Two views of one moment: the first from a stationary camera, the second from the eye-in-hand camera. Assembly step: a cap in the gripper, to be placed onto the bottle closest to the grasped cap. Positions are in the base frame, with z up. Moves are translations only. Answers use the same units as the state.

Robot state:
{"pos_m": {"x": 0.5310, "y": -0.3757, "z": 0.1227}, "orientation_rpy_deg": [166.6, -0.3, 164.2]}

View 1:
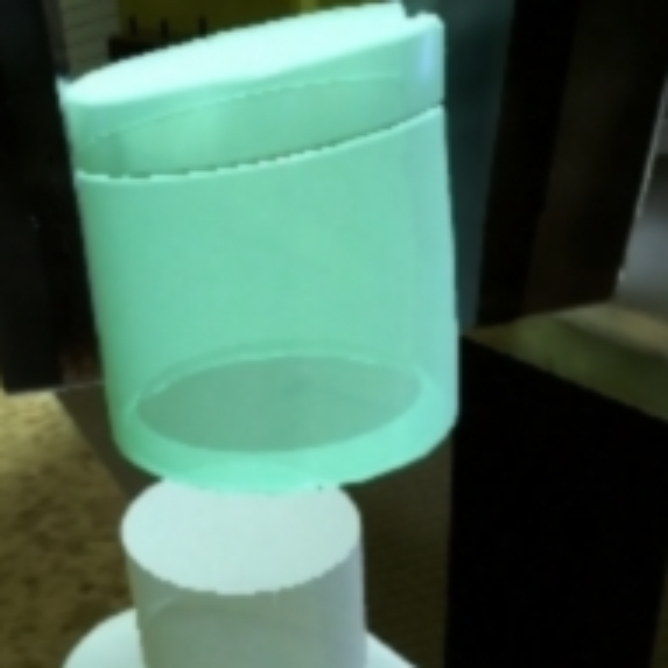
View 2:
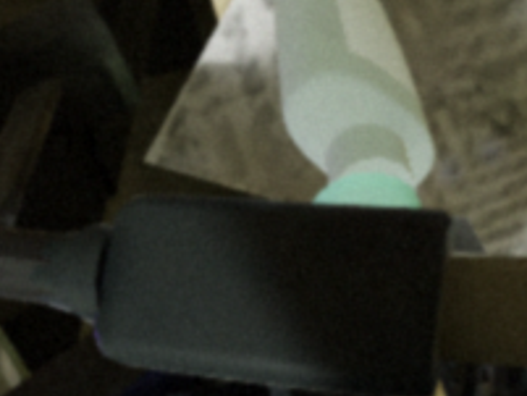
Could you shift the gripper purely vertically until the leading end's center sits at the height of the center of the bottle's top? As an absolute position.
{"x": 0.5310, "y": -0.3757, "z": 0.1128}

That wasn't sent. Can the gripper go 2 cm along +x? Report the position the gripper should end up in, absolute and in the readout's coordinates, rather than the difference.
{"x": 0.5510, "y": -0.3757, "z": 0.1227}
